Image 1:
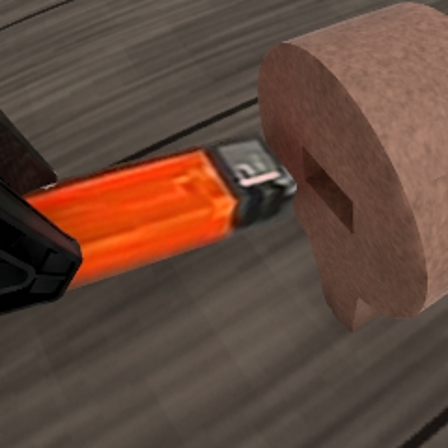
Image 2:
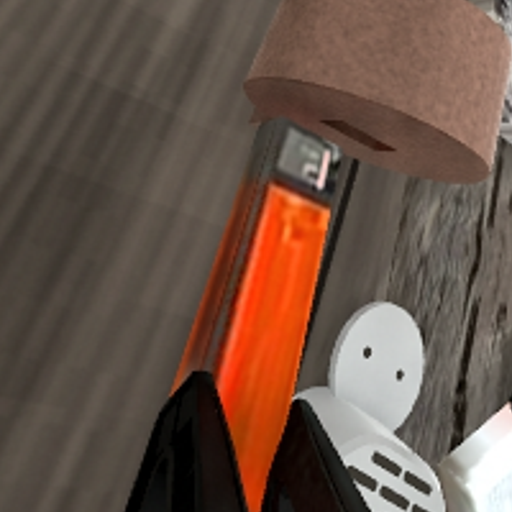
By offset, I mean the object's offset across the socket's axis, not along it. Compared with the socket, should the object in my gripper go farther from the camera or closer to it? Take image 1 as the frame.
It should go closer to the camera.
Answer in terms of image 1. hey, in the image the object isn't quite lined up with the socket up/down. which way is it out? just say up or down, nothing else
up
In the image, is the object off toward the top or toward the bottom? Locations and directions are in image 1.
Top
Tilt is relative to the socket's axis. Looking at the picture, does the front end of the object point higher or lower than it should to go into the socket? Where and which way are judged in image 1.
lower
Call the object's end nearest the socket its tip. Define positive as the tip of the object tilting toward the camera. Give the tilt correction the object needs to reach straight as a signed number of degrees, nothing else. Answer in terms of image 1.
10
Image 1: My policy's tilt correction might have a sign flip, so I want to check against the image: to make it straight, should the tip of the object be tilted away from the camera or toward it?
The tip should be tilted toward the camera.
